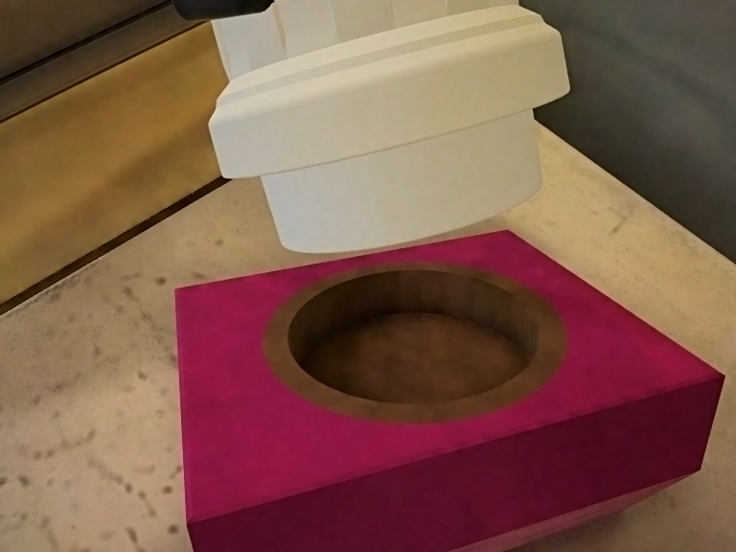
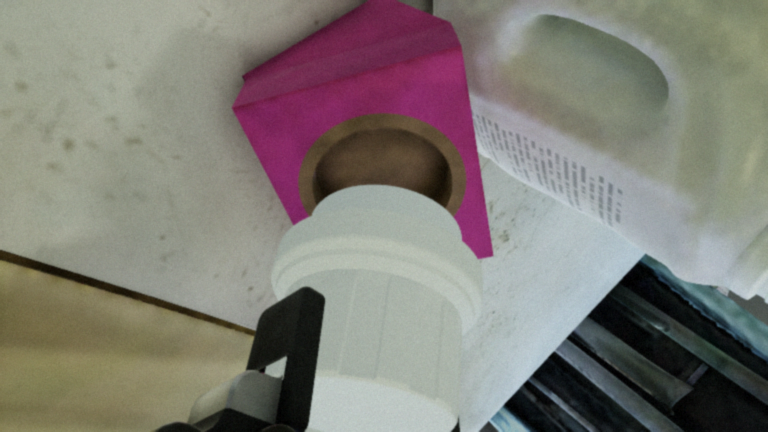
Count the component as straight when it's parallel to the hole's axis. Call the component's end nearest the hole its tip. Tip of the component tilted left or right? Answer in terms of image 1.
Right

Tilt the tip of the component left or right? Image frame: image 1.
Left

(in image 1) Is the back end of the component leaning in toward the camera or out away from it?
away

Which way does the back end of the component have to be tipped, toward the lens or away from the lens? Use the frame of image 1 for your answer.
Toward the lens
